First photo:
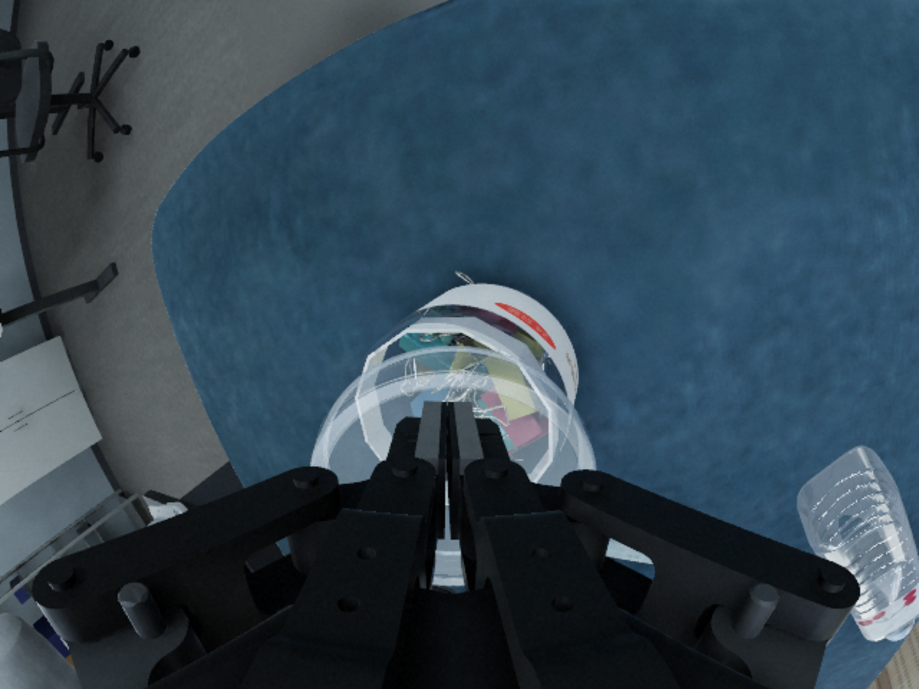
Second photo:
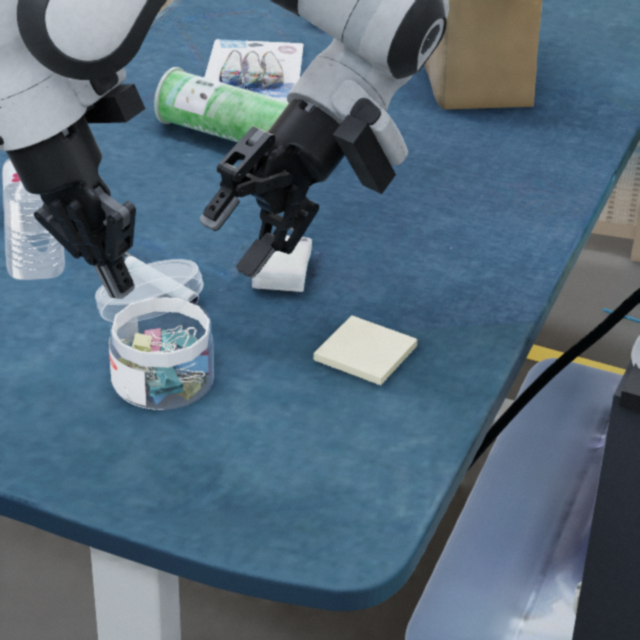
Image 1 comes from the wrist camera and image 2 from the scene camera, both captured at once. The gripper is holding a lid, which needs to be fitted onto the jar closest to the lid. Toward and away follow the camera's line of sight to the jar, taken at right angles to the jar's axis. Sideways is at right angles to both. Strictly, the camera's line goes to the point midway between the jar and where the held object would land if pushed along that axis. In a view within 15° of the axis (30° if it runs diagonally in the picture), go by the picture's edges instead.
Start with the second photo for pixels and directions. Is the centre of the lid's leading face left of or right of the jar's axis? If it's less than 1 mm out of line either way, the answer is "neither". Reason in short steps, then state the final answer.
Leading end at x=152, y=299, jar at x=160, y=324
Gap along the axis ≈ 23.6 mm
Pushed straight on, it lands at x=153, y=319
Its miss has a component of 7.4 px left
Scale that way ≈ 1.06 px/mm
Offset = 7.4 / 1.06 = 7.0 mm
Final answer: Left
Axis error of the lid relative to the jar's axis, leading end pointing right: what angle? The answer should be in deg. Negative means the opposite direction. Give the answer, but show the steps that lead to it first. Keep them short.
Leading end at x=152, y=299
10 mm back along its center line: x=149, y=289
If it were straight, that would be at x=151, y=290
The difference has a component of 2.6 px left
At about 1.07 px/mm, that's 2.6 / 1.07 = 2.4 mm
Its rear end leans asin(2.4 / 10) = 14° that way, so its leading end points right
Final answer: 14
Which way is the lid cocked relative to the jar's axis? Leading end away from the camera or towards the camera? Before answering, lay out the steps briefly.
Leading end at x=152, y=299
10 mm back along its center line: x=149, y=289
If it were straight, that would be at x=151, y=290
The difference has a component of 1.5 px away from the camera
At about 0.6 px/mm, that's 1.5 / 0.6 = 2.5 mm
Its rear end leans asin(2.5 / 10) = 14° that way, so its leading end points towards the camera
Final answer: Towards
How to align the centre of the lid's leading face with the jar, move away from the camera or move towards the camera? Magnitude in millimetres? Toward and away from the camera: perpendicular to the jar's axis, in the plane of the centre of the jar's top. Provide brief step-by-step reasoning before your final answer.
The second photo: leading end at x=152, y=299, jar at x=160, y=324
The first photo: leading end at x=453, y=469, jar at x=447, y=428
Let g be the gap along the axis, d the offset away from the second photo's camera, and s the offset to the right in the second photo
s ≈ -7.0 mm
In the second photo it looks 24.6 mm out along the axis: 0.81 g + 0.58 d = 24.6
In the first photo it looks 10.9 mm across the axis (right is positive): 0.97 d - 0.24 s = 10.9
Solving: g = 23.6 mm, d = 9.5 mm
Final answer: Towards, 9.5 mm
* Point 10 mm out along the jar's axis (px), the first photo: x=438, y=441
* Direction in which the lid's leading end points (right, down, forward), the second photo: [0.25, 0.90, 0.37]
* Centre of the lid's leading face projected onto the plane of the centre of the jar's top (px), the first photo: x=472, y=436
